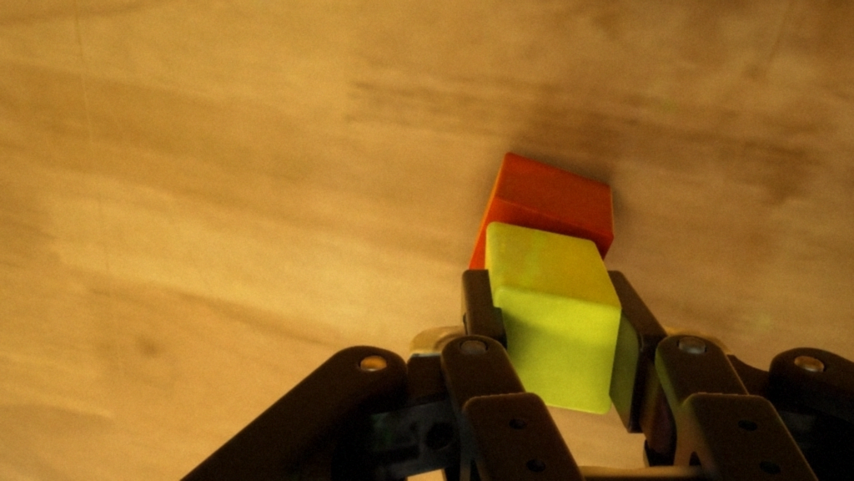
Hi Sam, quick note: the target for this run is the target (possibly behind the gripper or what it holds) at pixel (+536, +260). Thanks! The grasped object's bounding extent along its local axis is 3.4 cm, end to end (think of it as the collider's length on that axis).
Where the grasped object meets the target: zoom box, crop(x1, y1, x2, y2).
crop(430, 140, 670, 380)
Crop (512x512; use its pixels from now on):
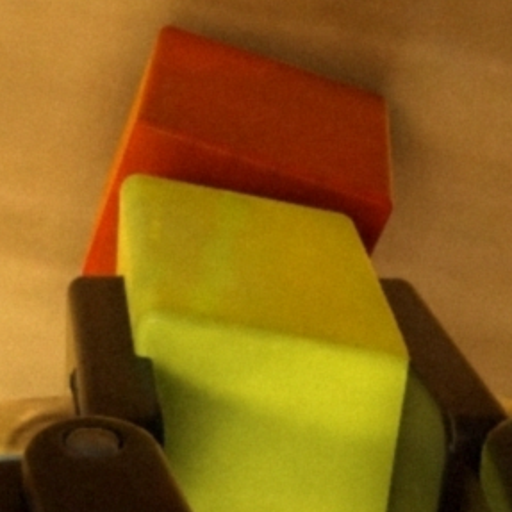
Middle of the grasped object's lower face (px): (229, 295)
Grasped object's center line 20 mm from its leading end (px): (251, 383)
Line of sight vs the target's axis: 30°
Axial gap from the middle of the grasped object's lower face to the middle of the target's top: 5 mm
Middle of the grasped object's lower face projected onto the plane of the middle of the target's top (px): (232, 275)
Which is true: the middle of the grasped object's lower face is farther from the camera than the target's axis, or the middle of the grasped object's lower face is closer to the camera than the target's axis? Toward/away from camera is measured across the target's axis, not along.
Farther
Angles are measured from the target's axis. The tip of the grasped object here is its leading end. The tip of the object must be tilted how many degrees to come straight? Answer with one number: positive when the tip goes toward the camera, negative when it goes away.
+3°
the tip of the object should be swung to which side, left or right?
right
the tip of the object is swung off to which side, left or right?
left
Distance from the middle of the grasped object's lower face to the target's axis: 3 mm
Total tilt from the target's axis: 11°
